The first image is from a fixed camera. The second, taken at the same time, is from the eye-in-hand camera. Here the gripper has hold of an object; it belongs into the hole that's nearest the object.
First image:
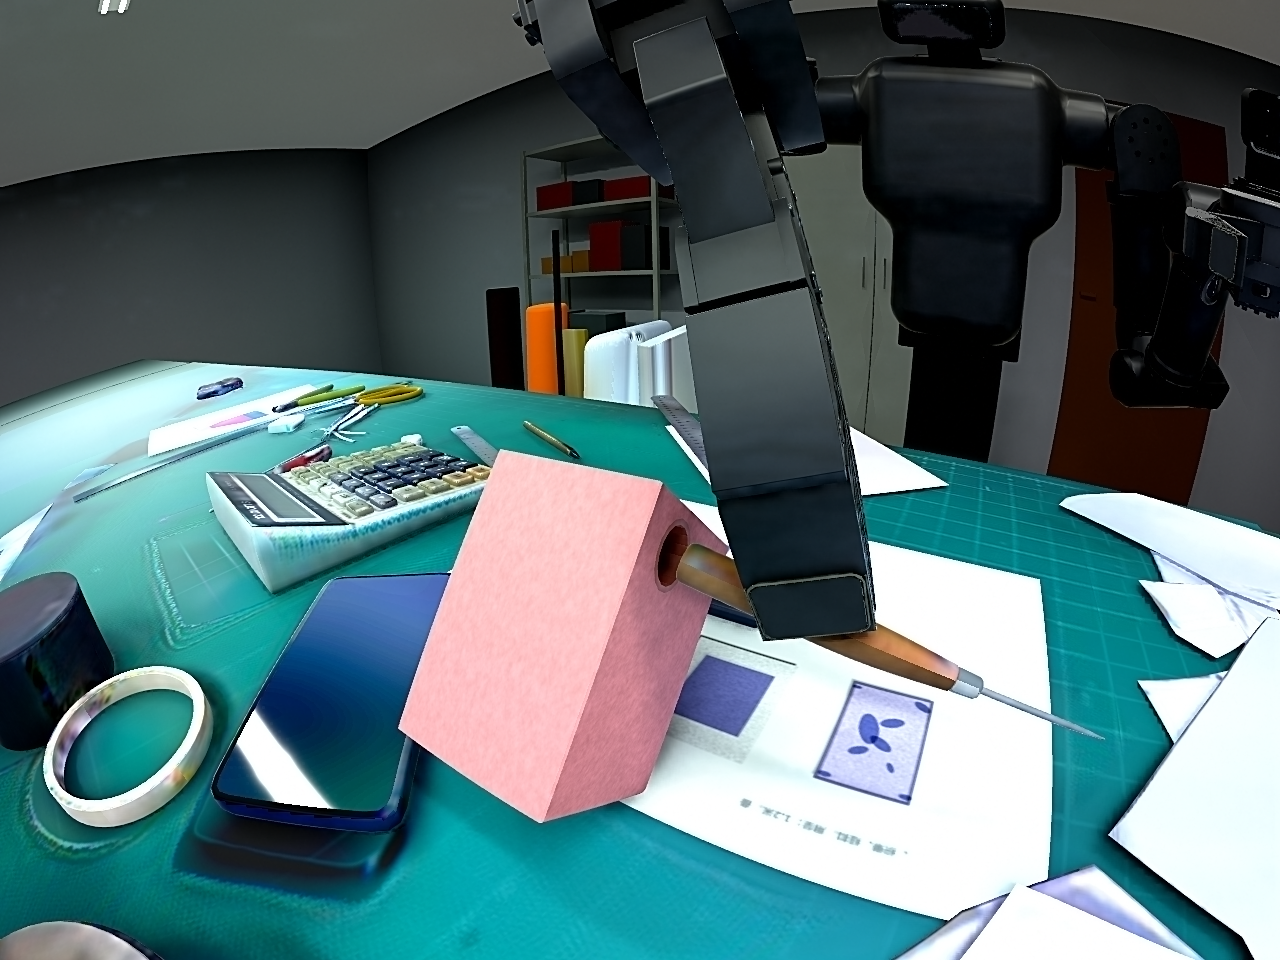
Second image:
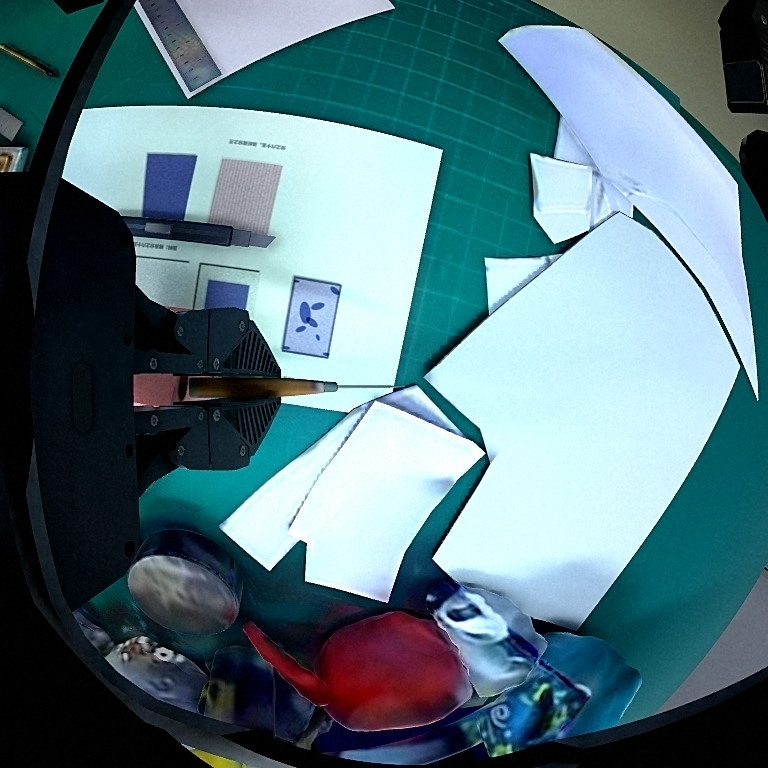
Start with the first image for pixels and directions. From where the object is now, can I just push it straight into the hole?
No. Swing the object's tail end 10° up in the image and 12° closer to the camera, pivoting on its leading end. Then slide it straight in.

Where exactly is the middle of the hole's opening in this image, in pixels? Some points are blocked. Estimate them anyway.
(673, 555)

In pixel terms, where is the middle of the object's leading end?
(683, 560)

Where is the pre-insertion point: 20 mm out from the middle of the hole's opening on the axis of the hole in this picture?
(744, 574)

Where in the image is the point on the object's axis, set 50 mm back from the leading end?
(861, 640)

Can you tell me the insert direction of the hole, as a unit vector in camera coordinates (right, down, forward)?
[-0.85, -0.17, 0.49]

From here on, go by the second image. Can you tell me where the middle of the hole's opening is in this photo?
(183, 385)

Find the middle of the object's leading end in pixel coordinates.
(188, 387)

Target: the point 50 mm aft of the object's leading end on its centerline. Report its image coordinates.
(277, 387)

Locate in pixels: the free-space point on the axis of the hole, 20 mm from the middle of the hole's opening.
(217, 390)

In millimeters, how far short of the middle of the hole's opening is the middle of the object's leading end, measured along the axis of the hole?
3.4 mm

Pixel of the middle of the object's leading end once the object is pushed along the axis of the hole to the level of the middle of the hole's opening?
(183, 386)

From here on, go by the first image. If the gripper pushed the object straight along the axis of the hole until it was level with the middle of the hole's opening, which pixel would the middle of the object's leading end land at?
(672, 557)
